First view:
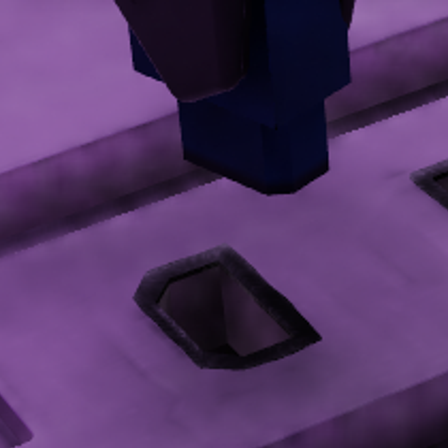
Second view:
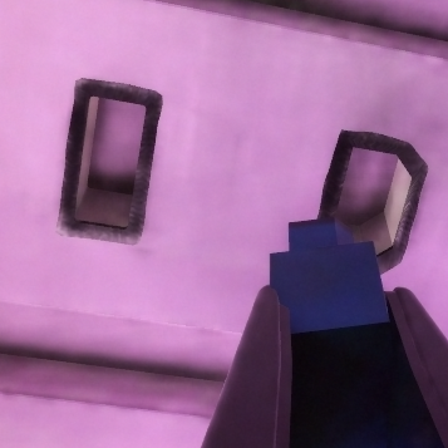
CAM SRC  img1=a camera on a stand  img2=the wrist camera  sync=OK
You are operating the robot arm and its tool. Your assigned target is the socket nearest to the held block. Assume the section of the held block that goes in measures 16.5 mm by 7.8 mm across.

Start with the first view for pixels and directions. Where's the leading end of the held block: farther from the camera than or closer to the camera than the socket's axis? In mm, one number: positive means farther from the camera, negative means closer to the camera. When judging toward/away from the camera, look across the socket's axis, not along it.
5.3
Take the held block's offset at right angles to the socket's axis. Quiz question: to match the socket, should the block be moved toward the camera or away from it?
Toward it
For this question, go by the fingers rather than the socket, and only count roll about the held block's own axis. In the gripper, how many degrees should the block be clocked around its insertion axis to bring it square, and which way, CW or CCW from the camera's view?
9.0° CW
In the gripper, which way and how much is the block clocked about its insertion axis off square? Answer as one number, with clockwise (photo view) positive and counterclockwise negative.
-9.0°
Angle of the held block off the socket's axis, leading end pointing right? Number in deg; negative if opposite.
-0.4
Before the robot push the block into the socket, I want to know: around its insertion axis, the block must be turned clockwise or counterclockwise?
Clockwise
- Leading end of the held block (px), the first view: (249,161)
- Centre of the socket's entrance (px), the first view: (217,311)
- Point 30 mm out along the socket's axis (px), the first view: (189,76)
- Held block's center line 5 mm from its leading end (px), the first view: (246,122)
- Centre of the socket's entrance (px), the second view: (370,209)
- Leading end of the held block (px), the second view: (326,274)
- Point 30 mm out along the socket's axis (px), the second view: (398,332)
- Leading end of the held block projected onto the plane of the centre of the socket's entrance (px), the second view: (319,217)
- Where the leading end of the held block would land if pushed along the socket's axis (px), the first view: (262,279)
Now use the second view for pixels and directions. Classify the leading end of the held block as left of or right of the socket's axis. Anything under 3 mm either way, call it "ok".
Left
